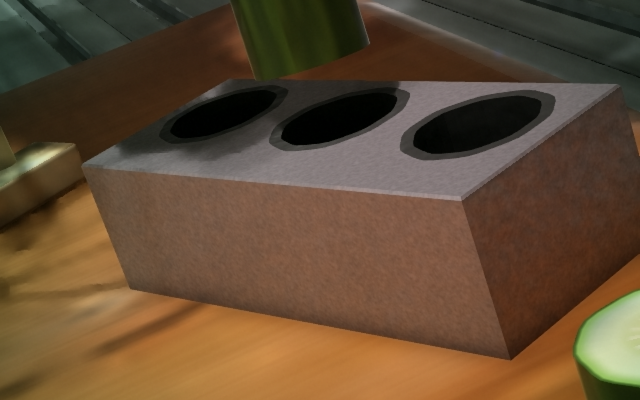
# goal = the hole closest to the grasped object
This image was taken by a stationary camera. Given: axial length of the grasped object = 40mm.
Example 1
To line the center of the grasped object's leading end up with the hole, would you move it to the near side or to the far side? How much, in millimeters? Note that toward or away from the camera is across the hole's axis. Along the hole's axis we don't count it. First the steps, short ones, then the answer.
Bottom at (311, 62), hole at (338, 118)
Gap along the axis ≈ 13.8 mm
Pushed straight in, it lands at (330, 117)
Its miss has a component of 3.7 px to the far side
Scale that way ≈ 1.33 px/mm
Offset = 3.7 / 1.33 = 2.8 mm
Final answer: 2.8 mm to the near side
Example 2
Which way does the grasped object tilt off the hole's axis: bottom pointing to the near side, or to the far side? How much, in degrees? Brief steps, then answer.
If it were straight, the grasped object would be seen about 74° from end-on
It's seen about 84° from end-on
Its rear end leans 84 - 74 = 10° to the far side, so its bottom points to the near side
Final answer: 10 degrees to the near side
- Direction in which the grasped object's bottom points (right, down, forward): [0.30, 0.94, 0.18]
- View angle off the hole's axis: 72 degrees
